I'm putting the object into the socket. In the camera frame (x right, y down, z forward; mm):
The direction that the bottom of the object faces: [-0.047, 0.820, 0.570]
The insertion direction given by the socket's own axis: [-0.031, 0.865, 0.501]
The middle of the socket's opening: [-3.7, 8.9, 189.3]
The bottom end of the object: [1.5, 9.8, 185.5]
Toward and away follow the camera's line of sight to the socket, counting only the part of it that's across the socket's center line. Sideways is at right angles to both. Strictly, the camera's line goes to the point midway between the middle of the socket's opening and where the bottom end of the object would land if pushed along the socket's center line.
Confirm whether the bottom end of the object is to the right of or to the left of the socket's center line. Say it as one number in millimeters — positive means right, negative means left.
5
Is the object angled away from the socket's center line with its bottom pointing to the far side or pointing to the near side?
far side
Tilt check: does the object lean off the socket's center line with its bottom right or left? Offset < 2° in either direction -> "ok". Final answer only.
ok
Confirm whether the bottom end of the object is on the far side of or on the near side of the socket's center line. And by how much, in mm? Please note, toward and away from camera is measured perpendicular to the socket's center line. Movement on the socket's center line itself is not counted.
4 mm to the near side
